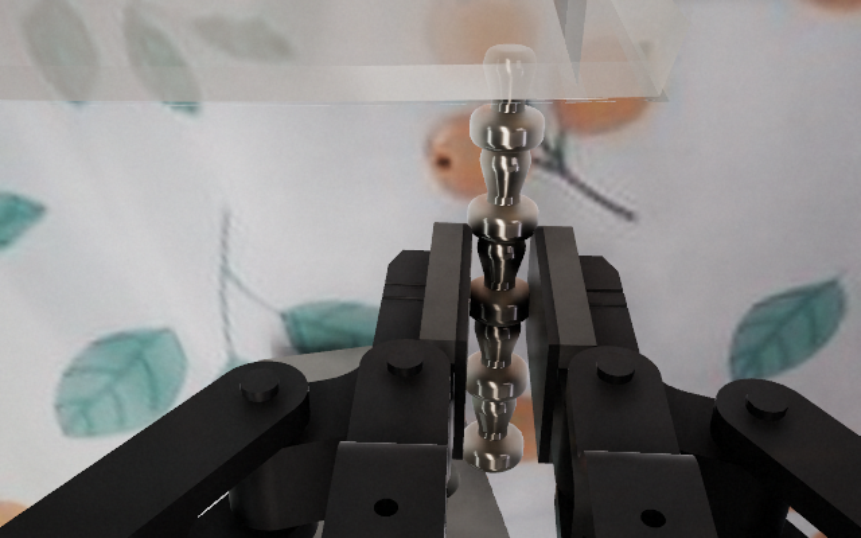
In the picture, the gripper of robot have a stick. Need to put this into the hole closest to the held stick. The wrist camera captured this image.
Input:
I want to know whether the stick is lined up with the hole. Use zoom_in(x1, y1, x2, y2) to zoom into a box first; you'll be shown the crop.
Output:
zoom_in(260, 148, 650, 538)
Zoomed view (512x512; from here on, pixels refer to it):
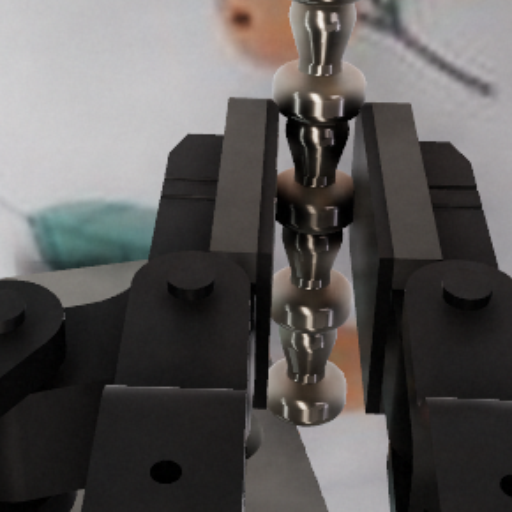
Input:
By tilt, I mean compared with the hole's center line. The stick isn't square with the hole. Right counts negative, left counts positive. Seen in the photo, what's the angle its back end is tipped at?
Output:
-2°
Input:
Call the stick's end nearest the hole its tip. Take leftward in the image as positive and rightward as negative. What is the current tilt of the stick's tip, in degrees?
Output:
2°
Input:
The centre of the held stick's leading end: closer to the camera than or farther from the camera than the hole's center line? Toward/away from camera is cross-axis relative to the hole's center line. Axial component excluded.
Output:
closer
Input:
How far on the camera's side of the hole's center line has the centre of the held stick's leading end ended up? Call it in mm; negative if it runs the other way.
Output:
2.1
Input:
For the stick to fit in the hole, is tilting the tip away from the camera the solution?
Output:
Yes
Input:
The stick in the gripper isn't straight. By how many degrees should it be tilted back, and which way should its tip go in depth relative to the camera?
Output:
3°, tip away from the camera
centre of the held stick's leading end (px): x=304, y=406
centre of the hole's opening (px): x=215, y=434
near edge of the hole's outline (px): x=213, y=468
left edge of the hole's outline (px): x=166, y=434
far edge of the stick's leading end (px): x=302, y=381
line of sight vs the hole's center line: 49°
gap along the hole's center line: 7.1 mm
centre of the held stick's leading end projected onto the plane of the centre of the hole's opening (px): x=303, y=443
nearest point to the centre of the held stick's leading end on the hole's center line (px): x=214, y=397
